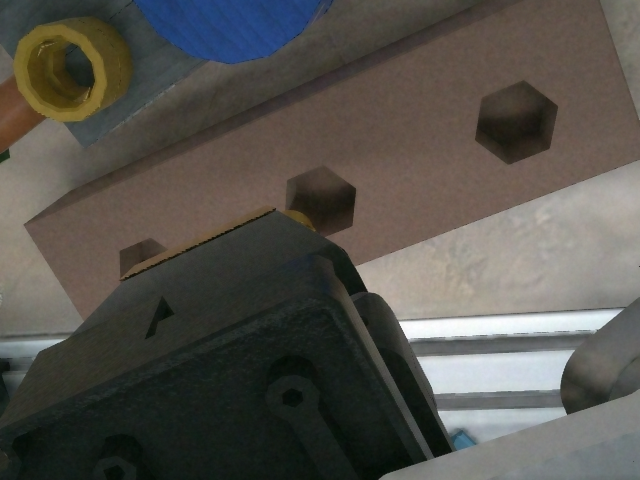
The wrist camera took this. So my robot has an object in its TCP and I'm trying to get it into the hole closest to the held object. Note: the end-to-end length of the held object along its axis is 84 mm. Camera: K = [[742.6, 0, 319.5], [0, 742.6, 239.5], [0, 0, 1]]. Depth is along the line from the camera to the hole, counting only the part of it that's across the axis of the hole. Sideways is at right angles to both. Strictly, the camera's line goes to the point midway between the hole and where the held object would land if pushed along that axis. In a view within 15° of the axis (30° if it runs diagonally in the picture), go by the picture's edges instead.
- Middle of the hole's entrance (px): (319, 203)
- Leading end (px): (290, 228)
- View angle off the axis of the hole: 21°
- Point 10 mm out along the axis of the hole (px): (316, 212)
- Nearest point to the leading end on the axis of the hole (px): (305, 240)
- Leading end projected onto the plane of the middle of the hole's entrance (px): (306, 192)

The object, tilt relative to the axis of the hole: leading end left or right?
Left

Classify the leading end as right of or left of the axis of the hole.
Left

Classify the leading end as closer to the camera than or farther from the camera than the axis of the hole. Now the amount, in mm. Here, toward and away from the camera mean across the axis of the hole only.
1.8 mm closer

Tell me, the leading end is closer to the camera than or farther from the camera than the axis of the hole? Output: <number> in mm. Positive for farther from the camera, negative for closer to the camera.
-1.8
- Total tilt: 8°
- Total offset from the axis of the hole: 6.2 mm
